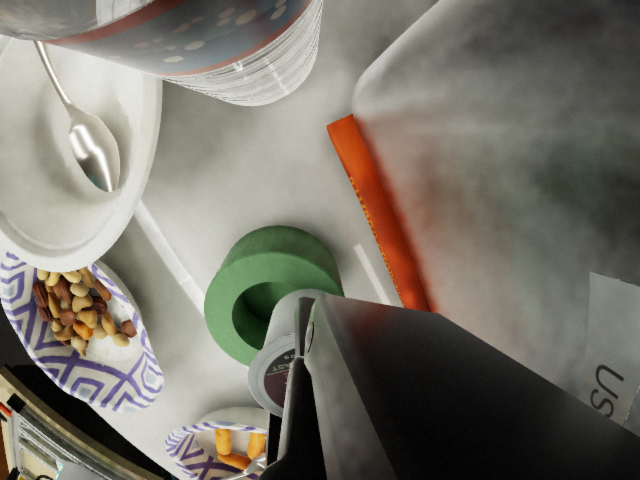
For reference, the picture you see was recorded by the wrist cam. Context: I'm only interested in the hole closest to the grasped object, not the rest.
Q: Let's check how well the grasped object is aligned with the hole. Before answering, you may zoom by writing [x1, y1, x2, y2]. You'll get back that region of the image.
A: [200, 190, 460, 450]
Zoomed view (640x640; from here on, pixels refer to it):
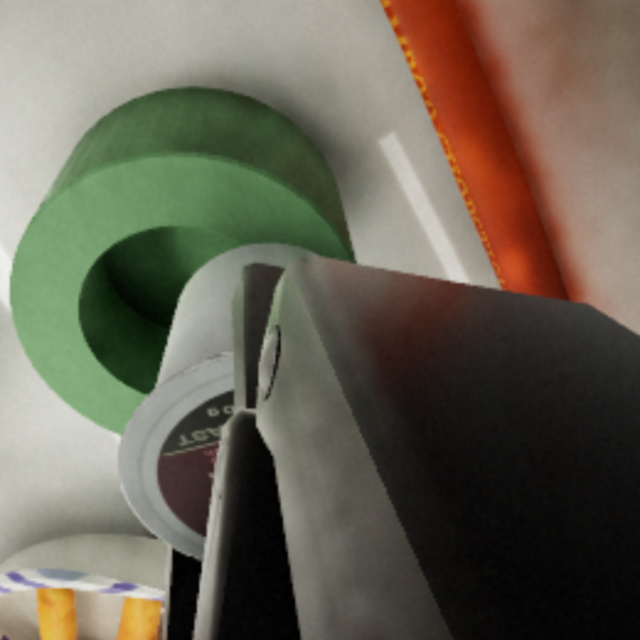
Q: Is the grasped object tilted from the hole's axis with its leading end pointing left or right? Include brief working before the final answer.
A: Leading end at x=266, y=318
10 mm back along its center line: x=269, y=348
If it were straight, that would be at x=267, y=347
The difference has a component of 2.0 px right
At about 5.29 px/mm, that's 2.0 / 5.29 = 0.4 mm
Its back end leans asin(0.4 / 10) = 2° that way, so its leading end points left
Answer: Left
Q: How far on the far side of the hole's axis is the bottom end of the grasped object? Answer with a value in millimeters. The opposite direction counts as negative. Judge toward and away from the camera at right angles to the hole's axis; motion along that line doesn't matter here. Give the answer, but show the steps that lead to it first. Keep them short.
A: Leading end at x=266, y=318, hole at x=183, y=321
Gap along the axis ≈ 0.8 mm
Pushed straight in, it lands at x=266, y=316
Its miss has a component of 9.5 px towards the camera
Scale that way ≈ 4.08 px/mm
Offset = 9.5 / 4.08 = 2.3 mm
Answer: -2.3
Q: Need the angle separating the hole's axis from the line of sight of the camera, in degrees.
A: 34
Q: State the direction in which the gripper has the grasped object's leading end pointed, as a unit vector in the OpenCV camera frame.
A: [-0.09, -0.33, 0.94]
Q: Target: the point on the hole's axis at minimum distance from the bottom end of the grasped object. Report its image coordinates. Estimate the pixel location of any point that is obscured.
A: x=183, y=323
